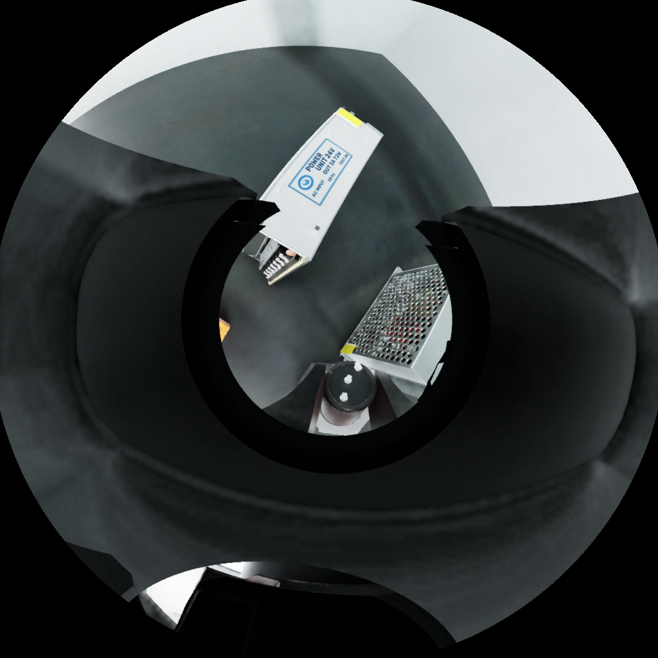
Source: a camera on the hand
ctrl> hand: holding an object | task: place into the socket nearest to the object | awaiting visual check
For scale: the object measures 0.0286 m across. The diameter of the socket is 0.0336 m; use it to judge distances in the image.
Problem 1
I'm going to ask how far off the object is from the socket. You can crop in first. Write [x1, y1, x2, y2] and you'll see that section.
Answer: [260, 360, 410, 510]
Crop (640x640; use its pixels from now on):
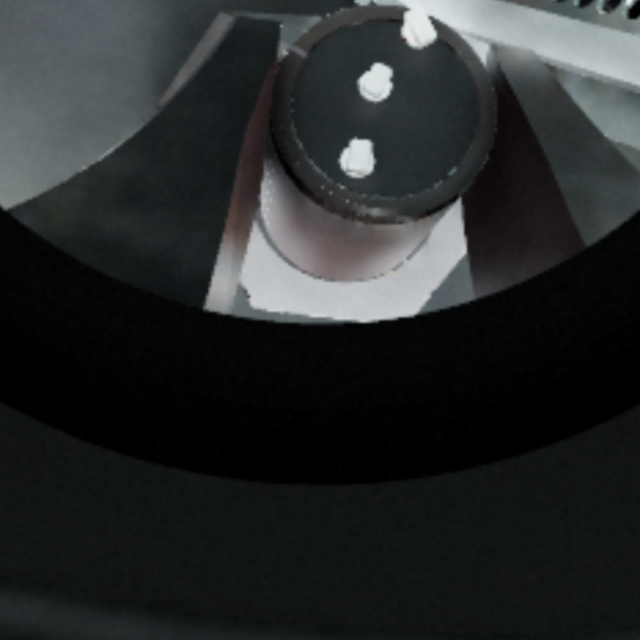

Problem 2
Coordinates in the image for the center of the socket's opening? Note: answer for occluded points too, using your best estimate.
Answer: (346, 192)

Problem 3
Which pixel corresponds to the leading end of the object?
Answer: (345, 200)

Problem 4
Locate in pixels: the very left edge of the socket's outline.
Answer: (250, 191)

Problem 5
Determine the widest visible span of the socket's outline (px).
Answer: 192 px

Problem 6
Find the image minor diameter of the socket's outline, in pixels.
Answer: 183 px

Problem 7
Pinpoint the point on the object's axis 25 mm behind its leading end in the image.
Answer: (362, 160)

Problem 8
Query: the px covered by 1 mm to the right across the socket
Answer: 5.7

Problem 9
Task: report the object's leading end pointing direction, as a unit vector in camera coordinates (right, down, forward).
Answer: [-0.05, 0.54, 0.84]

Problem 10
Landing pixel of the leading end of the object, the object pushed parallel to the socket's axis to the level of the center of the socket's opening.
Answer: (344, 193)

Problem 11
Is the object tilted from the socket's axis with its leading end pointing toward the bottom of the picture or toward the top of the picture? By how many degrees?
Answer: Down, 25°

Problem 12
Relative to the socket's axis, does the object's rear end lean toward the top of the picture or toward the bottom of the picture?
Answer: Up

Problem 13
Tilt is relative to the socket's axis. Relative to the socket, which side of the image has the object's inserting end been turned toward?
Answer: Left
